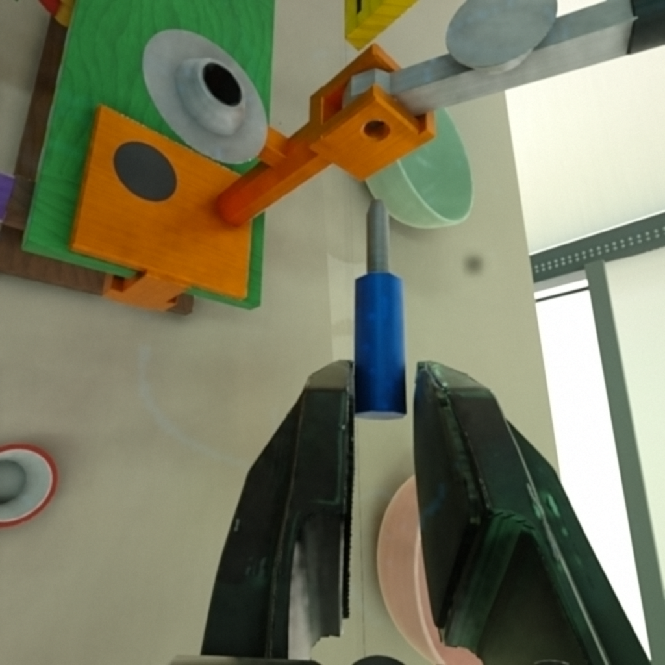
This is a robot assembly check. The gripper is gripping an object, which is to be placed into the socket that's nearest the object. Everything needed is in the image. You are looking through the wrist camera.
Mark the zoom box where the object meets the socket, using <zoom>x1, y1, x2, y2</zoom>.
<zoom>260, 100, 480, 320</zoom>
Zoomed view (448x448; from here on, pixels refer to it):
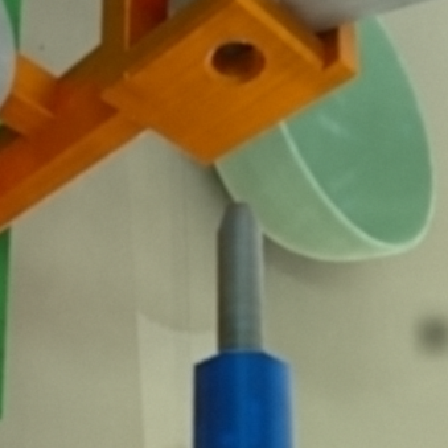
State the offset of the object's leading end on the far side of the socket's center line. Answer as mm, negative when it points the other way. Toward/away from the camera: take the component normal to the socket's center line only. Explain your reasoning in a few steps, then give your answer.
Leading end at (238,208), socket at (235,63)
Gap along the axis ≈ 18.8 mm
Pushed straight in, it lands at (236,90)
Its miss has a component of 26.9 px away from the camera
Scale that way ≈ 5.04 px/mm
Offset = 26.9 / 5.04 = 5.3 mm
=> 5.3
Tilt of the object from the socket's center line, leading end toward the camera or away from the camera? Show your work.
Leading end at (238,208)
30 mm back along its center line: (241,412)
If it were straight, that would be at (242,418)
The difference has a component of 5.5 px toward the camera
At about 2.64 px/mm, that's 5.5 / 2.64 = 2.1 mm
Its tail end leans asin(2.1 / 30) = 4° that way, so its leading end points away from the camera
=> Away
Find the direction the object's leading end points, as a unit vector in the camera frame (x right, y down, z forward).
[0.02, -0.94, 0.33]
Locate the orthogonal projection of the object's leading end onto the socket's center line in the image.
(237,185)
